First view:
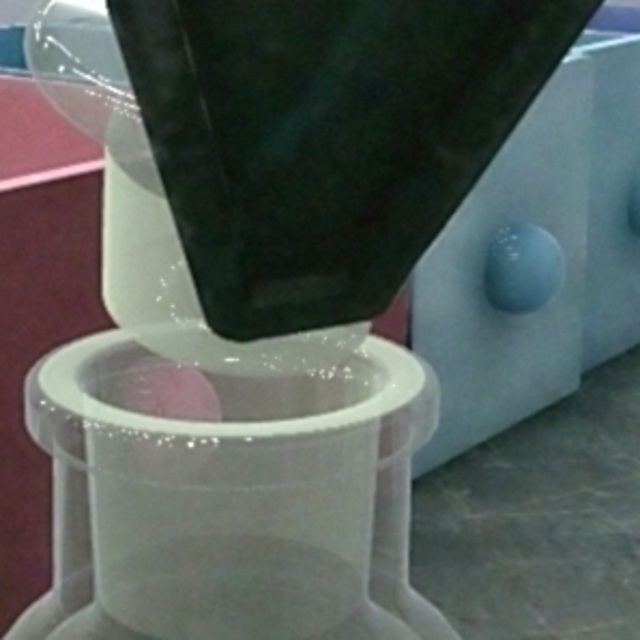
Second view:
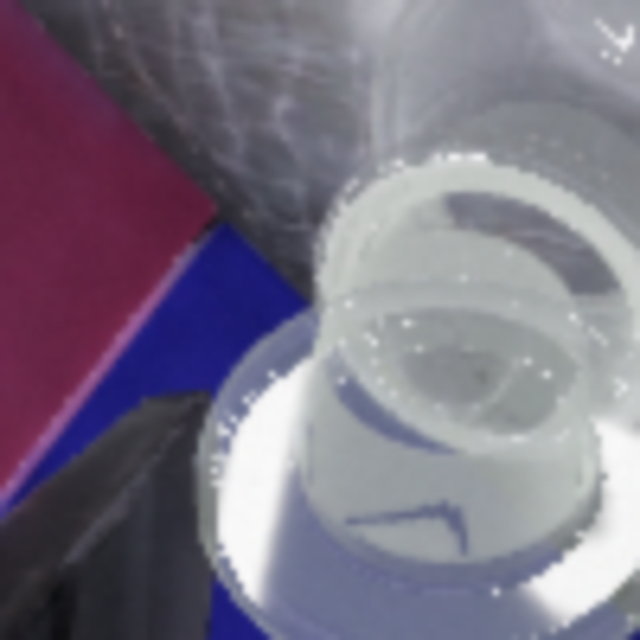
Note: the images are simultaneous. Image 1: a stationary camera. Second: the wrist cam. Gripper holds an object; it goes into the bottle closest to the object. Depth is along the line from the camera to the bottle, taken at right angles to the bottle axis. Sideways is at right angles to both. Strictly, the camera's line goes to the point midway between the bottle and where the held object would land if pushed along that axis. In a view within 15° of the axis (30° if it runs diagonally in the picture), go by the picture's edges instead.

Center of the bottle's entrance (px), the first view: (233, 372)
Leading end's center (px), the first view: (237, 299)
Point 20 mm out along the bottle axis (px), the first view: (233, 131)
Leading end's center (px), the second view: (451, 345)
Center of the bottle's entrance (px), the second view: (492, 318)
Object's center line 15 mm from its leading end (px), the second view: (448, 448)
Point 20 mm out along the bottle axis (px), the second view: (417, 461)
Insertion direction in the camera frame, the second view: [0.29, -0.51, 0.81]
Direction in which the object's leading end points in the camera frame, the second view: [-0.01, -0.46, 0.89]
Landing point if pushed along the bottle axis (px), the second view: (472, 308)
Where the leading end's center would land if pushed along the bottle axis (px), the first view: (237, 364)
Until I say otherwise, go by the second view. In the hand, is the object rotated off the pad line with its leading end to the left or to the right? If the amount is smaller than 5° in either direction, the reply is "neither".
neither
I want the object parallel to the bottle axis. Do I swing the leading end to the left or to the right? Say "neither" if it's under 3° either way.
Right
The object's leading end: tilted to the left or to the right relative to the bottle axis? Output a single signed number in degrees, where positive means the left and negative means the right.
14.0
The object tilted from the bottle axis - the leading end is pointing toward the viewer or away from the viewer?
Away
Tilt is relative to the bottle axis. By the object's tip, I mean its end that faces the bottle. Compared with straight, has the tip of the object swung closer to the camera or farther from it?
farther
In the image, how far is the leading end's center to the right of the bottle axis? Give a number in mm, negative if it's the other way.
-2.0
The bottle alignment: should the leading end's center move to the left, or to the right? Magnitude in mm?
2.0 mm right
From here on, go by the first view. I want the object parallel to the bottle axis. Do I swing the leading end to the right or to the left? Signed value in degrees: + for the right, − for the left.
7.2
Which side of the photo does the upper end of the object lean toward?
The right.
